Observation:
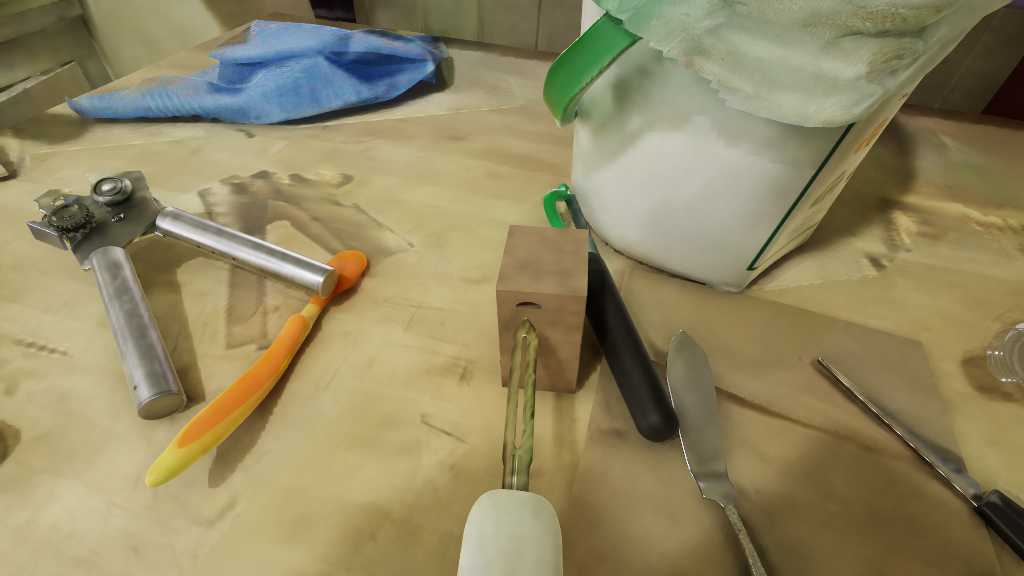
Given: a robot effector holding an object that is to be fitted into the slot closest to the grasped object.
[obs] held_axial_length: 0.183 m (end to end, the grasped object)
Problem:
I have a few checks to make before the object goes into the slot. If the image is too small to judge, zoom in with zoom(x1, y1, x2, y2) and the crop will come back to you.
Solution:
zoom(450, 260, 580, 390)
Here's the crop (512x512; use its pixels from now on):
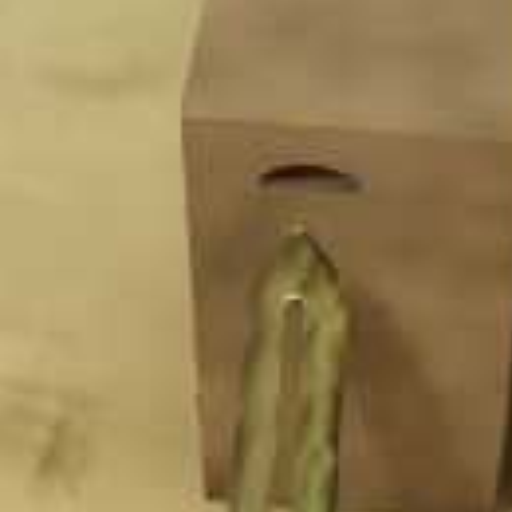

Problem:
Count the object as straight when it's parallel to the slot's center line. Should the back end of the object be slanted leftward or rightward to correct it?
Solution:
It should be slanted leftward.

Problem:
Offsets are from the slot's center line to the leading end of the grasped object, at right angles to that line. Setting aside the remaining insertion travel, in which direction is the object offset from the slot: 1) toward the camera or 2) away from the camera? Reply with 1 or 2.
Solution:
1

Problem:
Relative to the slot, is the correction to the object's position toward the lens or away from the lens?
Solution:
Away from the lens
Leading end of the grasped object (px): x=300, y=228
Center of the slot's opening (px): x=310, y=177
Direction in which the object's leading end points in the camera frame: [0.08, -0.74, 0.67]
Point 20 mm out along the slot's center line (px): x=289, y=322
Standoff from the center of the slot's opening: 0.0096 m
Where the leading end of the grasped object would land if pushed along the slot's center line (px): x=310, y=162
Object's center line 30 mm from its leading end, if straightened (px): x=264, y=471
